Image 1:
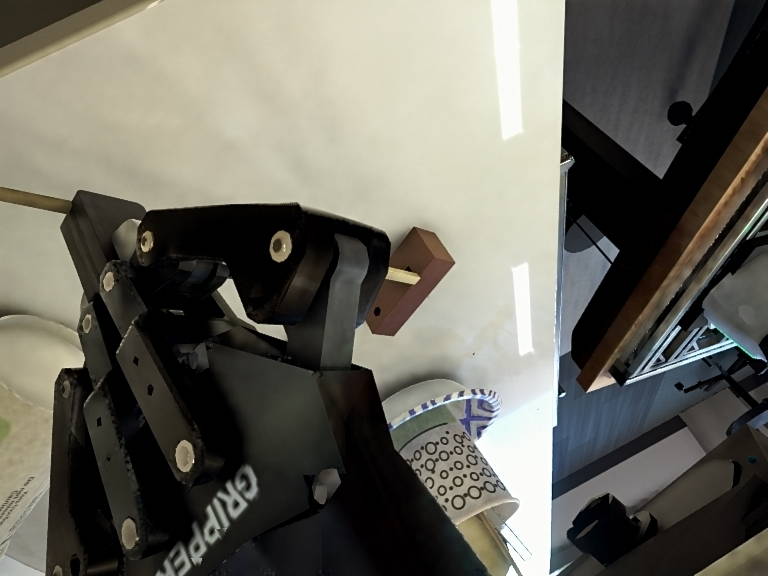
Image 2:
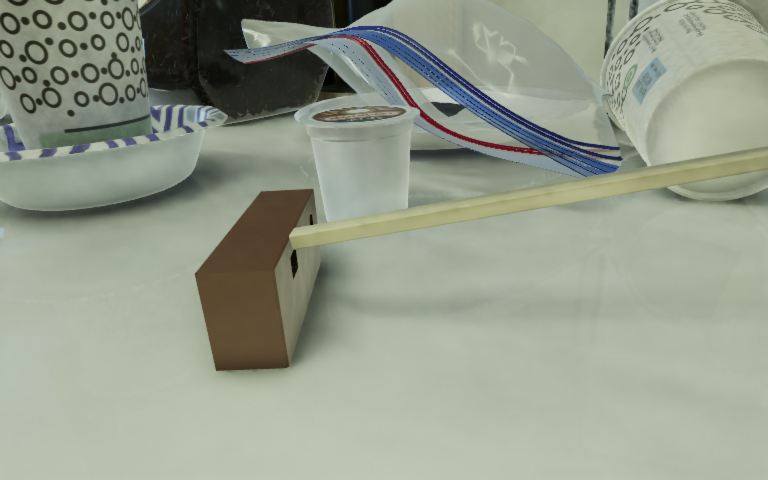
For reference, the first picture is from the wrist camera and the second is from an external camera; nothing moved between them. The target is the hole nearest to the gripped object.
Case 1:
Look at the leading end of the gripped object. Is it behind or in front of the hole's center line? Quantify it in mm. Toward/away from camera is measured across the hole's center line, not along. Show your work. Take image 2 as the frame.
Image 2: leading end at (293, 238), hole at (294, 262)
Image 1: leading end at (415, 278), hole at (407, 274)
Let g be the gap along the axis, d the offset away from image 2's camera, and s the offset downward in image 2
s ≈ -6.5 mm
In image 2 it looks 0.1 mm out along the axis: 0.98 g + 0.21 d = 0.1
In image 1 it looks 1.6 mm across the axis (down is positive): 0.52 d - 0.85 s = 1.6
Solving: g = 1.7 mm, d = -7.5 mm
Answer: 7.5 mm in front
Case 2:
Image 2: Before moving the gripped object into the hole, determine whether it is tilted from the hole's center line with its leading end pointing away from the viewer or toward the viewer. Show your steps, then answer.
If it were straight, the gripped object would be seen about 78° from end-on
It's seen about 68° from end-on
Its tail end leans 78 - 68 = 10° toward the viewer, so its leading end points away from the viewer
Answer: away
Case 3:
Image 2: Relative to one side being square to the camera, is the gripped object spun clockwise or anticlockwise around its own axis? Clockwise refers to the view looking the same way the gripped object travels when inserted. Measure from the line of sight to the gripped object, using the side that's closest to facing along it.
anticlockwise
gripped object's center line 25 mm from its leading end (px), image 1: (390, 273)
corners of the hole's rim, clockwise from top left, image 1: (408, 265), (413, 273), (405, 282), (400, 275)
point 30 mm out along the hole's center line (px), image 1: (369, 265)
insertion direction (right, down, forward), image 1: [0.74, 0.14, 0.66]
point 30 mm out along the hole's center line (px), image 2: (401, 257)
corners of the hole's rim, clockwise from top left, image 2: (295, 245), (298, 267), (293, 279), (290, 257)
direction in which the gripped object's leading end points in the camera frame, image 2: [-0.97, 0.16, 0.20]
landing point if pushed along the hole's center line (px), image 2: (287, 239)
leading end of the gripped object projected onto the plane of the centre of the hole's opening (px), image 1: (417, 279)
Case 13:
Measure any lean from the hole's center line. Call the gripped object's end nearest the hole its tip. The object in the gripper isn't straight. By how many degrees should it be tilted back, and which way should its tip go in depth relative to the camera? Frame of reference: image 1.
12°, tip toward the camera
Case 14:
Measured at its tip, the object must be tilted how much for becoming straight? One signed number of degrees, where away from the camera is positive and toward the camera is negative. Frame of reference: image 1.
-12°
